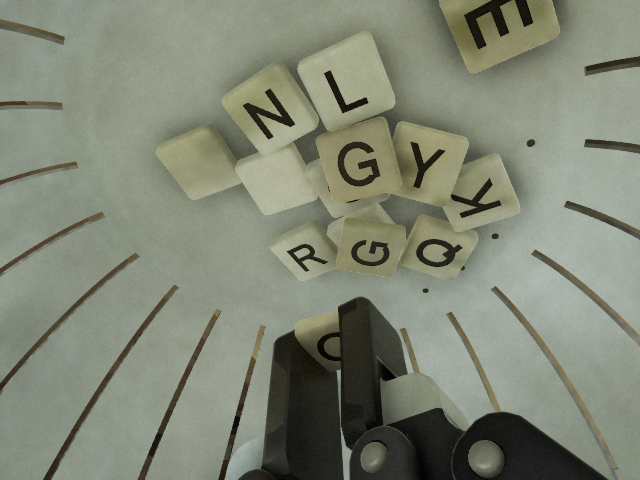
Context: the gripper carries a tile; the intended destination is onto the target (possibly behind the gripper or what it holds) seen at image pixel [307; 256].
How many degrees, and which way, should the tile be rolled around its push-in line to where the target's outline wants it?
12° counterclockwise.

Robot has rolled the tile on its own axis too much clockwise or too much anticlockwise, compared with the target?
clockwise

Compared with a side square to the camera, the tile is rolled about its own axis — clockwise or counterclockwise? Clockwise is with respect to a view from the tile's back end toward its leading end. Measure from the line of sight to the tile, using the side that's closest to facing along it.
counterclockwise

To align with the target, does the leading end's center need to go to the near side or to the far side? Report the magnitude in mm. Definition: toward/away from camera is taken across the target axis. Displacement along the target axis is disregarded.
near side, 0.4 mm

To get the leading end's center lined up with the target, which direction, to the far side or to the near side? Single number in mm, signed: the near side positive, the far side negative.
0.4

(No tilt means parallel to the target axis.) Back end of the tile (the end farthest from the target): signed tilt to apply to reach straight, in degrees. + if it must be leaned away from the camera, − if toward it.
7°

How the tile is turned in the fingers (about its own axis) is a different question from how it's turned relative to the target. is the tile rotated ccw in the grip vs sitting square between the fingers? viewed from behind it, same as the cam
no

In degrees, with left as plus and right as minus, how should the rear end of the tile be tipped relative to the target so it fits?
+5°

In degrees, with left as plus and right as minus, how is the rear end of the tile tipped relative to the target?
-5°
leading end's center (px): (337, 334)
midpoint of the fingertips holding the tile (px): (338, 336)
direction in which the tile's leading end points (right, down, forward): [0.00, -0.57, 0.82]
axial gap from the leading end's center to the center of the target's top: 28.8 mm
